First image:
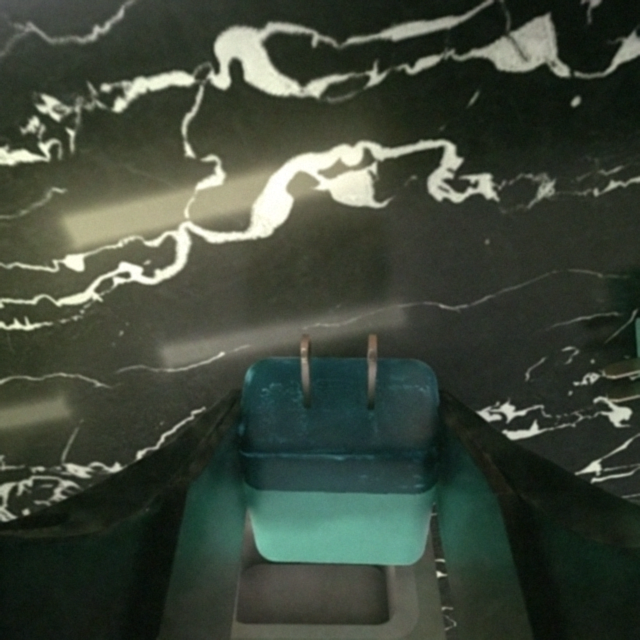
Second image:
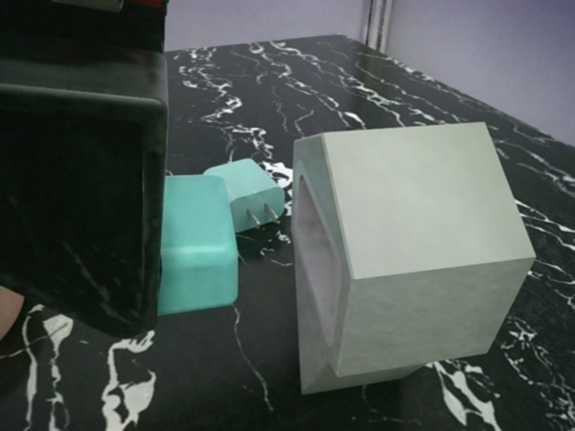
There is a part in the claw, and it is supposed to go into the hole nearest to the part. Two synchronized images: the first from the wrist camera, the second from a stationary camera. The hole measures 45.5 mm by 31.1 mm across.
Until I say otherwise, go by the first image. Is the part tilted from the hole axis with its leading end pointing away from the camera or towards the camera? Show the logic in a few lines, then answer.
If it were straight, the part would be seen about 35° from end-on
It's seen about 32° from end-on
Its tail end leans 35 - 32 = 3° towards the camera, so its leading end points away from the camera
Answer: Away

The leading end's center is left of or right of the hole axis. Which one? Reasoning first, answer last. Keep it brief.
Leading end at (340, 520), hole at (312, 568)
Gap along the axis ≈ 25.1 mm
Pushed straight in, it lands at (338, 574)
Its miss has a component of 26.3 px right
Scale that way ≈ 3.64 px/mm
Offset = 26.3 / 3.64 = 7.2 mm
Answer: Right

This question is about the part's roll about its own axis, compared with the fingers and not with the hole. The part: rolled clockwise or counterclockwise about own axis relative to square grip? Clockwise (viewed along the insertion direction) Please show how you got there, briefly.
Across its leading end, its midline runs from (263, 518) to (418, 522)
Square in the fingers, that would run from (263, 520) to (418, 520)
So it's rolled about 2° clockwise
Answer: Clockwise

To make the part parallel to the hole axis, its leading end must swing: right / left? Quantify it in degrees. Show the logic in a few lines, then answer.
Leading end at (340, 520)
50 mm back along its center line: (339, 382)
If it were straight, that would be at (346, 373)
The difference has a component of 7.2 px left
At about 4.98 px/mm, that's 7.2 / 4.98 = 1.4 mm
Its tail end leans asin(1.4 / 50) = 2° that way, so its leading end points right
Answer: 2° left

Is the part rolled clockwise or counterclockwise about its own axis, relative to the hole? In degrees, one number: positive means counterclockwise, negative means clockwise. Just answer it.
-2

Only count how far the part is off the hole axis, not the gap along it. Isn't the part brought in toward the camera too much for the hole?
Yes

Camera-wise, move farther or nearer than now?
Farther
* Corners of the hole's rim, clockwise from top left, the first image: (236, 519), (390, 520), (400, 625), (223, 623)
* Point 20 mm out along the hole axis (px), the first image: (312, 526)
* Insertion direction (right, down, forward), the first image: [0.00, 0.78, 0.62]
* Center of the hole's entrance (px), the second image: (312, 246)
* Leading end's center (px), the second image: (231, 235)
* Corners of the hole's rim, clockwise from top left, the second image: (299, 167), (336, 258), (327, 334), (296, 237)
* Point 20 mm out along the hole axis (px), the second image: (250, 252)
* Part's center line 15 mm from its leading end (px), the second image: (183, 240)
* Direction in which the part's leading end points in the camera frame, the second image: [0.97, -0.08, 0.21]
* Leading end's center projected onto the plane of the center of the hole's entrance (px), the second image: (307, 228)

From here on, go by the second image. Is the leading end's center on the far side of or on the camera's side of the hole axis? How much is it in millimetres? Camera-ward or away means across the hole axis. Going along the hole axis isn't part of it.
4.4 mm to the far side

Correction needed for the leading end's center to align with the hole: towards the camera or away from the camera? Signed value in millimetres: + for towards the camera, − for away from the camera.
4.4
